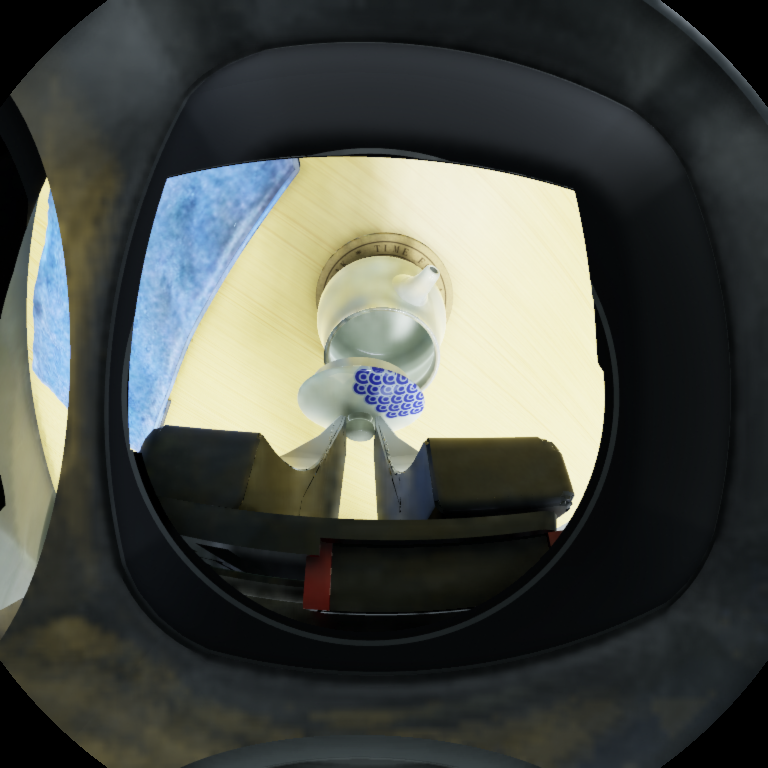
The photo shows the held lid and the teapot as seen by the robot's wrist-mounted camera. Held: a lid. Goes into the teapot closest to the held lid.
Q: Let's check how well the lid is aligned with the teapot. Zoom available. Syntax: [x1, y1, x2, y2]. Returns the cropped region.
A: [260, 250, 510, 500]
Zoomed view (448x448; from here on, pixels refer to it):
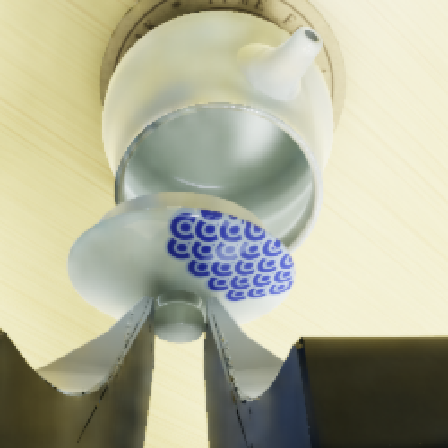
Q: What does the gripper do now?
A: Tilt the lid's tail end 18° to the near side, pivoting on its leading end. Move the lid 10.2 mm right and 8.5 mm to the near side. Then push it straight in.
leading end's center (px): (182, 246)
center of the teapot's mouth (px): (218, 200)
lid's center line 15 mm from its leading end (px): (179, 291)
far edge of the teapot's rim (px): (214, 276)
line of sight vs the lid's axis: 56°
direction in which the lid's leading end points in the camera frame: [0.00, -0.82, 0.58]
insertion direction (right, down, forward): [-0.01, -0.60, 0.80]
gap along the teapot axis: 11.8 mm
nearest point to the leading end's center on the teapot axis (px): (219, 223)
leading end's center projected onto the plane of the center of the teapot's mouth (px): (183, 222)
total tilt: 18°
